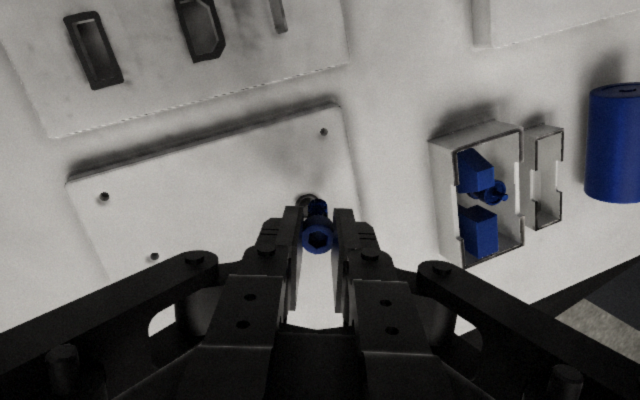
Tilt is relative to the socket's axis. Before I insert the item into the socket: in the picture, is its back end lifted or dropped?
Dropped
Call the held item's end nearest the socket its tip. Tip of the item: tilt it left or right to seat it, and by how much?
Left by 18°
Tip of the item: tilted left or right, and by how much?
Right by 18°
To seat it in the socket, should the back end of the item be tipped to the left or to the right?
right
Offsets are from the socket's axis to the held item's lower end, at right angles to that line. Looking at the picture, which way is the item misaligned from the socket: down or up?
Up
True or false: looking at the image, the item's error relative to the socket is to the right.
True
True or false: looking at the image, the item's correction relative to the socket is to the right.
False
